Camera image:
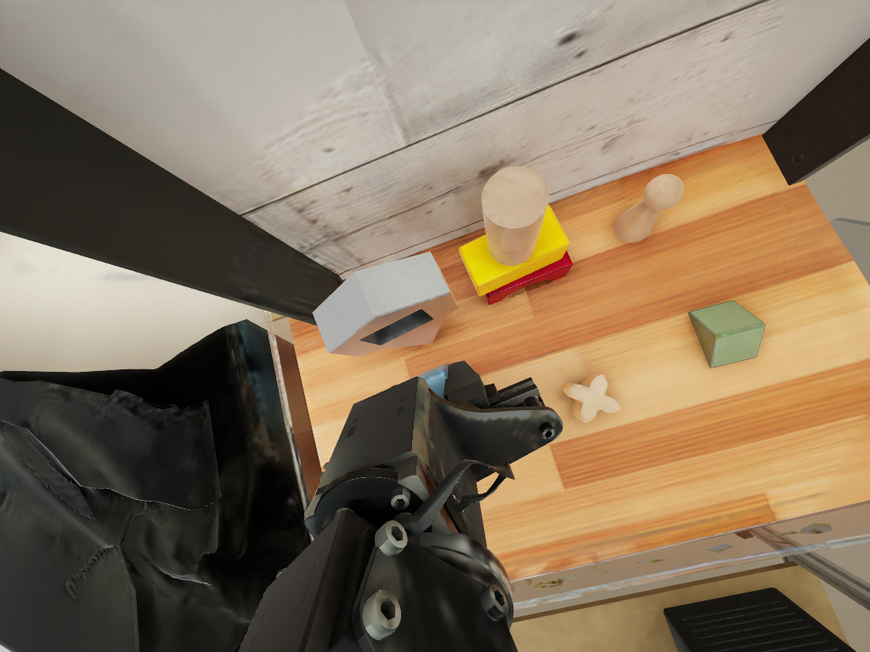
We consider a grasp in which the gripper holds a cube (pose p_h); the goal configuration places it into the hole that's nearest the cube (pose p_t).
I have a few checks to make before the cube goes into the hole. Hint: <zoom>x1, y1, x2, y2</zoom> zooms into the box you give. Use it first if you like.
<zoom>310, 230, 490, 410</zoom>
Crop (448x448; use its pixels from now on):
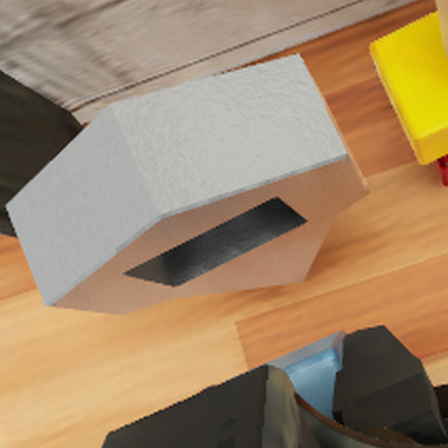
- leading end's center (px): (274, 364)
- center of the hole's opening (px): (221, 246)
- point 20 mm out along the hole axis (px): (260, 332)
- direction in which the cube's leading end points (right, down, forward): [-0.41, -0.91, 0.01]
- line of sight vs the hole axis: 76.7°
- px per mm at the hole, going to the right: 4.8
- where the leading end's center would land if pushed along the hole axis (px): (223, 250)
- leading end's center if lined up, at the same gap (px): (273, 362)
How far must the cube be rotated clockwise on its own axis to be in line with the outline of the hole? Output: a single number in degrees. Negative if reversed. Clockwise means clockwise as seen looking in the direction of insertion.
0.9
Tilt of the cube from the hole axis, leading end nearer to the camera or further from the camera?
nearer
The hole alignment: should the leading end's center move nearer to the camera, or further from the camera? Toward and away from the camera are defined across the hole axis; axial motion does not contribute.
nearer
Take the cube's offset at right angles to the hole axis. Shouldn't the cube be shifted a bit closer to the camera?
Yes
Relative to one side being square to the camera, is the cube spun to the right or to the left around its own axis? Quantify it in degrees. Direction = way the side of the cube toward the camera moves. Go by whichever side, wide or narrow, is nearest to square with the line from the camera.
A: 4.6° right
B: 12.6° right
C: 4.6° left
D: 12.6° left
D
